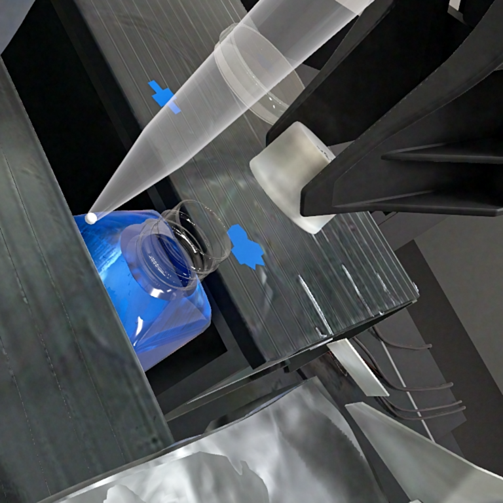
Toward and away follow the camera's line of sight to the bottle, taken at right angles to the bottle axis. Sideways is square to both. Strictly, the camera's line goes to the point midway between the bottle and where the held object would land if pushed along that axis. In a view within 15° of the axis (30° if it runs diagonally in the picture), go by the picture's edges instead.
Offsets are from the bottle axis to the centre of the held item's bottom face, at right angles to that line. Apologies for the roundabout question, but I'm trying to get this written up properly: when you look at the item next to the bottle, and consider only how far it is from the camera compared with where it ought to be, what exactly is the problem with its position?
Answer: It's too close to the camera
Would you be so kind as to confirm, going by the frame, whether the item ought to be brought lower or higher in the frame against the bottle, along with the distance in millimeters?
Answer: Higher, 11 mm
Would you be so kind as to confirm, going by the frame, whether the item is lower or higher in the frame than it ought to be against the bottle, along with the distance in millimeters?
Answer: Lower, 11 mm
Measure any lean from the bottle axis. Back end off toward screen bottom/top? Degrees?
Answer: Toward screen top, 4°
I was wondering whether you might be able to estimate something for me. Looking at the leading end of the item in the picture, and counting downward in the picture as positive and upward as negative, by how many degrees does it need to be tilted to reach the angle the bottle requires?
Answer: -4°
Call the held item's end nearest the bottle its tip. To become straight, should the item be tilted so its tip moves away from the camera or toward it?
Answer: It should be tilted so its tip moves away from the camera.
